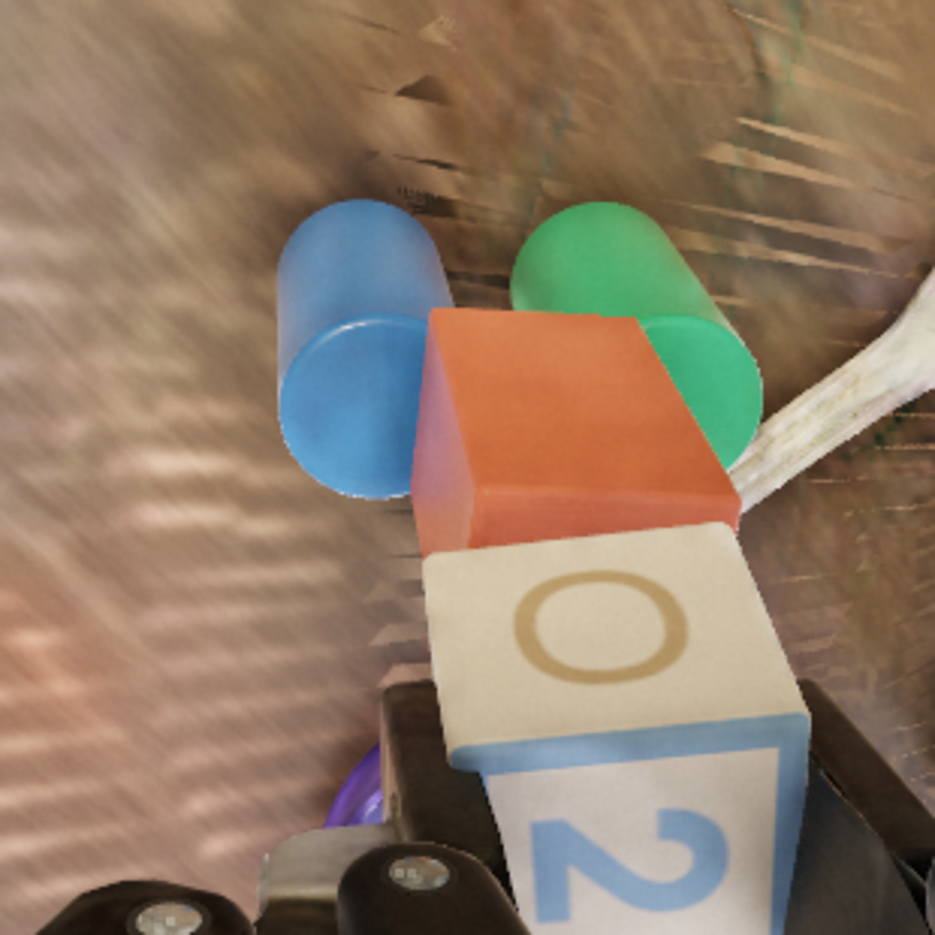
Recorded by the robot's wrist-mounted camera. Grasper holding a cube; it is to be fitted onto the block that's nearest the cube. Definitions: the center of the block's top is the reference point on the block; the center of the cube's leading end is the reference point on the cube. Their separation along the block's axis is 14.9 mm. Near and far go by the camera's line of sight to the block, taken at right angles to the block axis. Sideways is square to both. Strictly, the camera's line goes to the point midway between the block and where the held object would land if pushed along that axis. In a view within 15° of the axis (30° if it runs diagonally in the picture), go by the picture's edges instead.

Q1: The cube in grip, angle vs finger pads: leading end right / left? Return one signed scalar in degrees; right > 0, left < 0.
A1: 0.5
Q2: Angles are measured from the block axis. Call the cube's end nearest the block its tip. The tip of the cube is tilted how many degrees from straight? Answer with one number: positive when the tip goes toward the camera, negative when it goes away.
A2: +6.3°
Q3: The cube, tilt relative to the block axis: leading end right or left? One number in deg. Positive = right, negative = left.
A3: 2.3
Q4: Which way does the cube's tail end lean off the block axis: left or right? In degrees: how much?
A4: Left, 2.3°
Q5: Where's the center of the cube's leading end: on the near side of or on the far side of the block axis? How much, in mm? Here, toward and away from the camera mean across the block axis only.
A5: Near side, 4.6 mm
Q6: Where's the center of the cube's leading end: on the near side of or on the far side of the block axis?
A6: Near side
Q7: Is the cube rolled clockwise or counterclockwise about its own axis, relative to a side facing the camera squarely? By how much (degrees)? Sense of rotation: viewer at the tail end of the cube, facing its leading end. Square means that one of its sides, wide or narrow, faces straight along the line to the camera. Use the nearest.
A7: Clockwise, 9.3°
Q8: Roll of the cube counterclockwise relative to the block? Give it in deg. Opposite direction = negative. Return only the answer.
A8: 11.0
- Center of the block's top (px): [592, 609]
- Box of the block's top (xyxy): [447, 484, 748, 726]
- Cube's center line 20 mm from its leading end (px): [612, 783]
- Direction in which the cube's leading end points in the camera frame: [0.02, -0.56, 0.83]
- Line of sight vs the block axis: 31.5°
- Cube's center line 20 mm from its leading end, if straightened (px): [614, 764]
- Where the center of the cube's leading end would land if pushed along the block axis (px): [556, 583]
